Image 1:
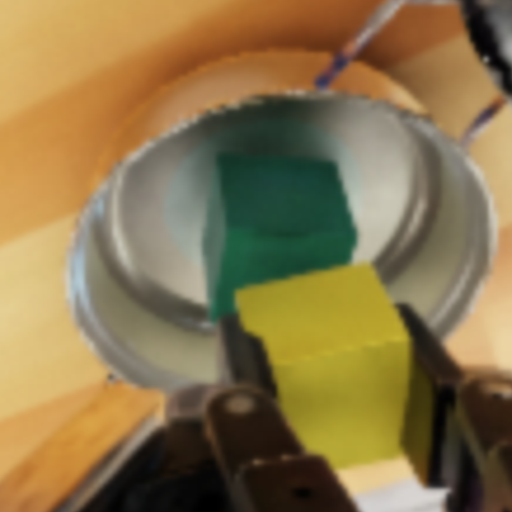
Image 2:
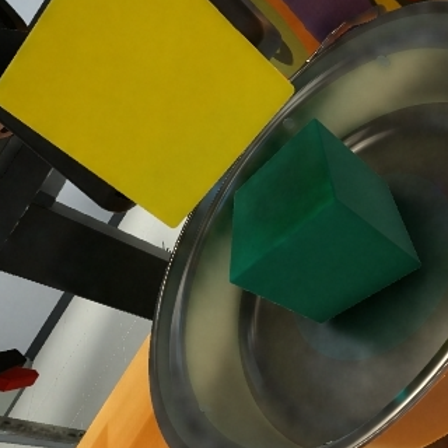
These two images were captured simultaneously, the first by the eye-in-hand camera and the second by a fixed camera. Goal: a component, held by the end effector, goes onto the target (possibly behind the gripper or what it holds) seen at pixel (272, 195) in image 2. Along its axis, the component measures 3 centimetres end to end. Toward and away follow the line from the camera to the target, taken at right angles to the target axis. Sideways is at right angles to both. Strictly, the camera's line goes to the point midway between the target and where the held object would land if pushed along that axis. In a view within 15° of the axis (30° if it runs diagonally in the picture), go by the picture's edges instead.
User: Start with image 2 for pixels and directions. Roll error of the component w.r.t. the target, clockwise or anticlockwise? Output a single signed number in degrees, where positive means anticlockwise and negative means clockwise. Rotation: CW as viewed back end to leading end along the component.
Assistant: 17
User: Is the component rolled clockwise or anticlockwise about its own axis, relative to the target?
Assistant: anticlockwise
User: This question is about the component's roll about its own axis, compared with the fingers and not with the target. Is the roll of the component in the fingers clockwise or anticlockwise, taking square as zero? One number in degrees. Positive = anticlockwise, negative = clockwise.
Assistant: 10
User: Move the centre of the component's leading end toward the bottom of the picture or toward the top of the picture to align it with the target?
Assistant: down
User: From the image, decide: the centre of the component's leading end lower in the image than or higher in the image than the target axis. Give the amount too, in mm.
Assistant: higher, 3.6 mm
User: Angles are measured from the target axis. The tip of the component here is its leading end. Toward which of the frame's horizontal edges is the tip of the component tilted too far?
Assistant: Toward the bottom edge
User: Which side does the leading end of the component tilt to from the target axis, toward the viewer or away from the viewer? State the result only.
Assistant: toward
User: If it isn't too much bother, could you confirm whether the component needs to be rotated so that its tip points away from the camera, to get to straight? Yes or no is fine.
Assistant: Yes
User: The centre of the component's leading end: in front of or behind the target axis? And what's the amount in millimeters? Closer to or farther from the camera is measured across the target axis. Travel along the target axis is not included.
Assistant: in front, 3.1 mm
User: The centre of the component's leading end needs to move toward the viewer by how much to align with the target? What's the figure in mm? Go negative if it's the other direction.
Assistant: -3.1
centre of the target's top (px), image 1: x=281, y=284
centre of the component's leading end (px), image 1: x=309, y=330
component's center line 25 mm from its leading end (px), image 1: x=334, y=400
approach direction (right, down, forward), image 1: [-0.06, -0.74, 0.67]
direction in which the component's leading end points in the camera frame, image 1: [-0.07, -0.56, 0.83]
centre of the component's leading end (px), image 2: x=235, y=147
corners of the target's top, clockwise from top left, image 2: x=232, y=193, x=314, y=114, x=335, y=199, x=226, y=284
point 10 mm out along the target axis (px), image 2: x=235, y=170
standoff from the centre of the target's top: 13.6 mm
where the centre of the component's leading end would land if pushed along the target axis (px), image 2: x=287, y=185
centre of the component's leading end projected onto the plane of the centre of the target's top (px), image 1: x=300, y=287
